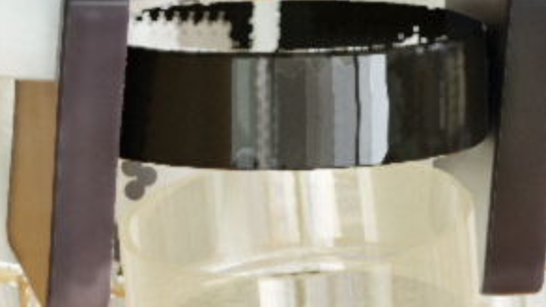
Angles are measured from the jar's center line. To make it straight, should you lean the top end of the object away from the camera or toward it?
toward
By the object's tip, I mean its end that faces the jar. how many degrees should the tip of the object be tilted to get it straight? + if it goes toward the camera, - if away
-10°
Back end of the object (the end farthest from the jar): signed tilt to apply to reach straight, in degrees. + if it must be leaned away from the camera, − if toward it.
-10°
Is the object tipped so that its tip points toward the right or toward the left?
Its tip points toward the left.
